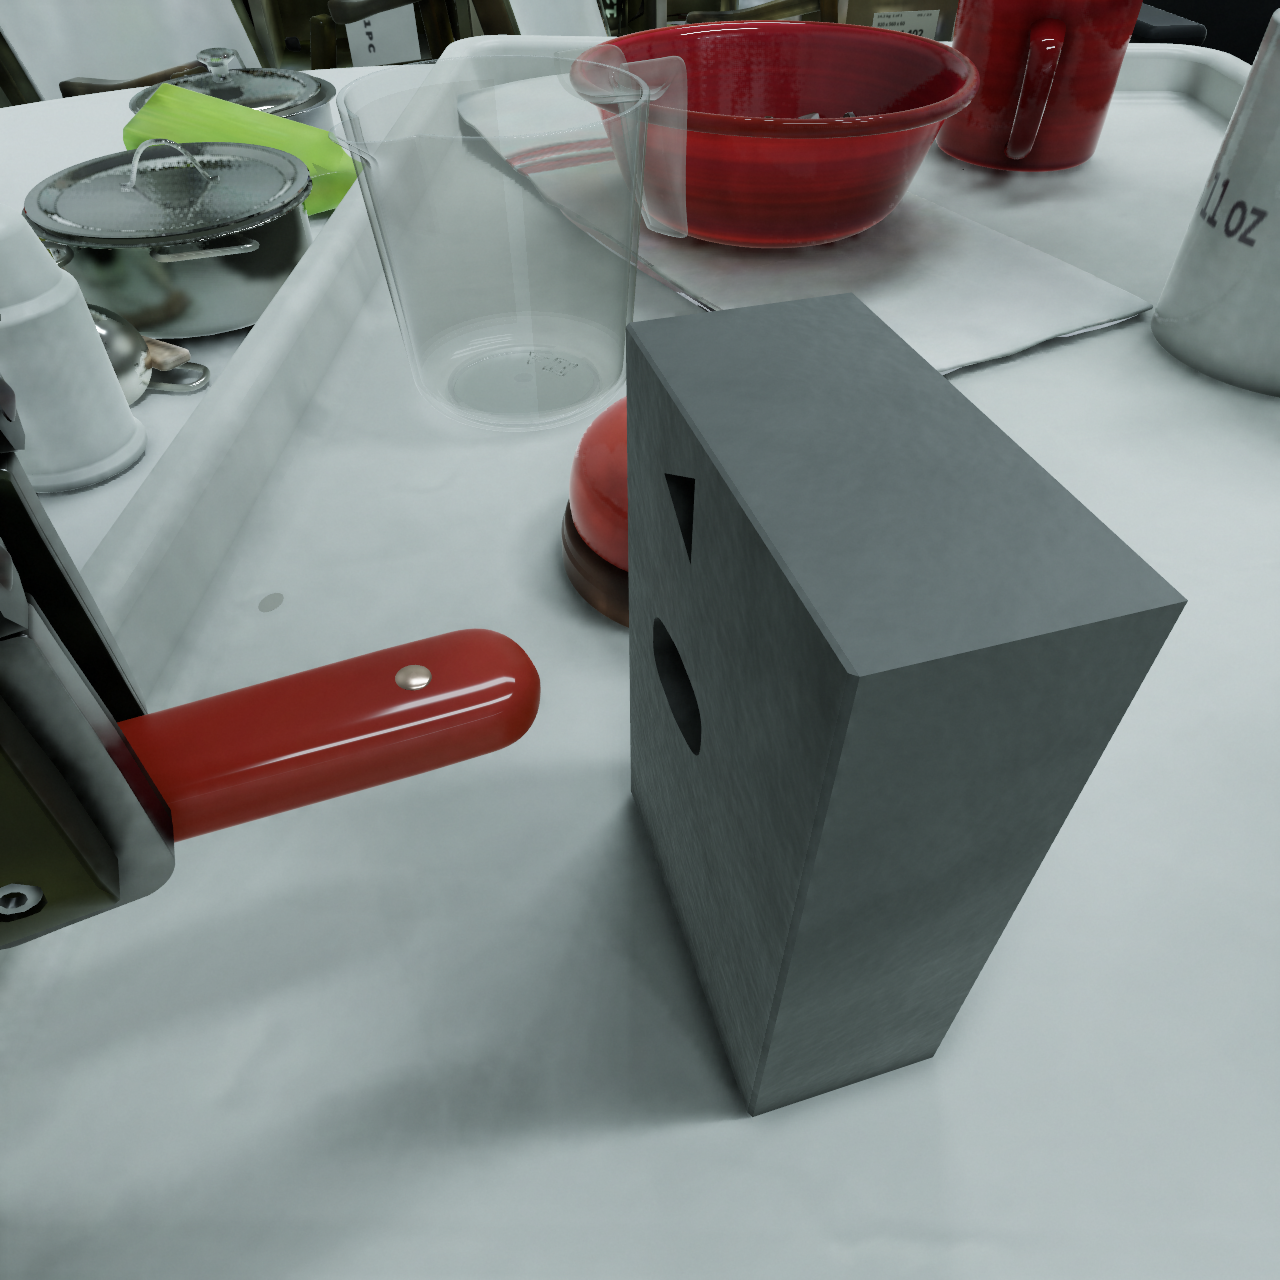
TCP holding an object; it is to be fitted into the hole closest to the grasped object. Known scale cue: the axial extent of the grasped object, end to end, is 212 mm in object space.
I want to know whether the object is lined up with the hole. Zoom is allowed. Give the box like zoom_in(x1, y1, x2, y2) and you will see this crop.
zoom_in(160, 270, 870, 980)
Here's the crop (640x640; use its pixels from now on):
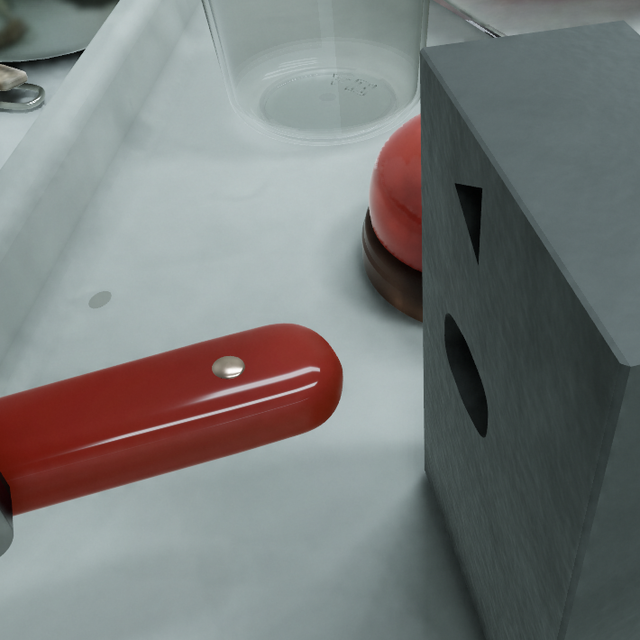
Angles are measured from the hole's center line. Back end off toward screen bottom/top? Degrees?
Toward screen bottom, 3°
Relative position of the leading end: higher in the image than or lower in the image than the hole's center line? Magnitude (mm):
higher, 5.8 mm
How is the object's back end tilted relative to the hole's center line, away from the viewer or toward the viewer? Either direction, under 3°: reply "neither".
toward
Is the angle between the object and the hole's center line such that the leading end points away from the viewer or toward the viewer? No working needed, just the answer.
away
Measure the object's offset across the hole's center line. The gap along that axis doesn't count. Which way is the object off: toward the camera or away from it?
Away from the camera, 1.7 mm.
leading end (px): (338, 363)
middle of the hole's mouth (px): (464, 373)
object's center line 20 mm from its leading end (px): (209, 398)
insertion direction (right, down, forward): [0.96, -0.20, 0.21]
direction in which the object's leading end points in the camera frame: [0.89, -0.24, 0.39]
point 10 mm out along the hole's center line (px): (403, 387)
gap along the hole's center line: 18.9 mm
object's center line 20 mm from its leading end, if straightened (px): (207, 391)
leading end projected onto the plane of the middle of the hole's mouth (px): (454, 338)
